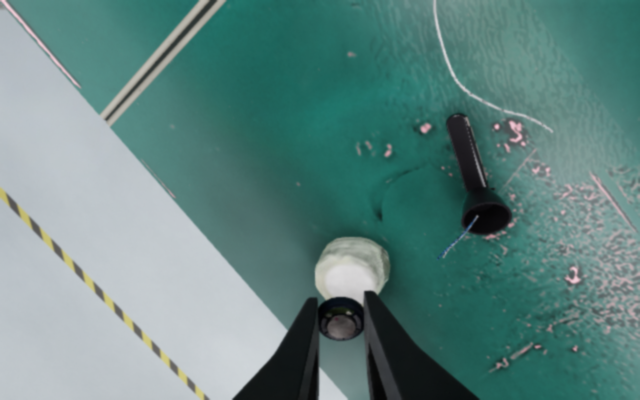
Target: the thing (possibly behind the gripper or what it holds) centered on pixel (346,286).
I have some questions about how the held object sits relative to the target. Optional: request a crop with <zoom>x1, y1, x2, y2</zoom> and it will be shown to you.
<zoom>290, 250, 410, 370</zoom>
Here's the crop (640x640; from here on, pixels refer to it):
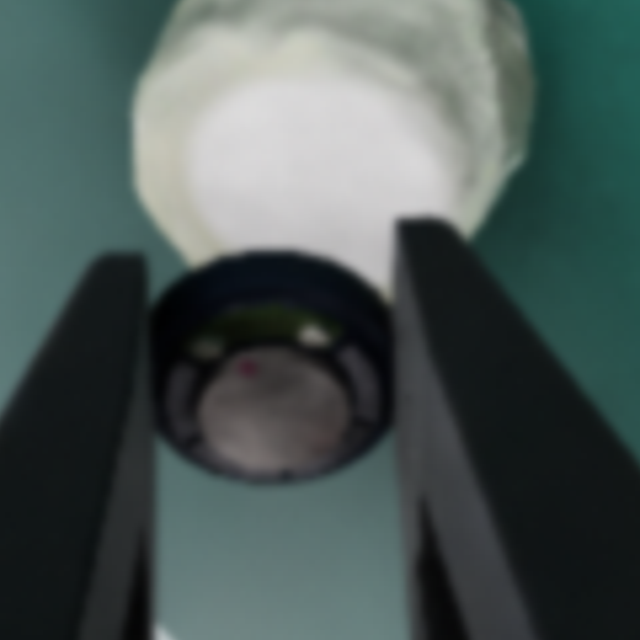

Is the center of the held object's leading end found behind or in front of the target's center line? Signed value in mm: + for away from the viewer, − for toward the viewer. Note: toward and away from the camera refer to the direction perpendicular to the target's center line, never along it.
2

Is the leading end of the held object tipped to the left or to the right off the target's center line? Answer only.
left

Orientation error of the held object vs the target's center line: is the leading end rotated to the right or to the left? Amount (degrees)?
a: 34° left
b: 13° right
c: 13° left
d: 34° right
c

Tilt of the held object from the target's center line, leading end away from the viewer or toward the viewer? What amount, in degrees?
away, 3°

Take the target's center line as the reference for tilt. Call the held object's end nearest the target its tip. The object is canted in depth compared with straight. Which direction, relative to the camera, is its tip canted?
Away from the camera

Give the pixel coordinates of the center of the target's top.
(302, 195)

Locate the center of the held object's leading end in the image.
(270, 352)

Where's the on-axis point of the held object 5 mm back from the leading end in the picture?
(273, 415)

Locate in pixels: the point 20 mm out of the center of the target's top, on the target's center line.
(236, 423)

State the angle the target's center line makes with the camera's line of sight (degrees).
41°

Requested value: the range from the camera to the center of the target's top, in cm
13.0 cm

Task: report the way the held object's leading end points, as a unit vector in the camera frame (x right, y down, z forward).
[0.02, -0.44, 0.90]

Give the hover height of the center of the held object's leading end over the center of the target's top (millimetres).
12 mm

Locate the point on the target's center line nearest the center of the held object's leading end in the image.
(263, 328)

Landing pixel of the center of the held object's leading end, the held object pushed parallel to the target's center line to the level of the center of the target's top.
(308, 218)

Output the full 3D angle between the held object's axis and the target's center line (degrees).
14°
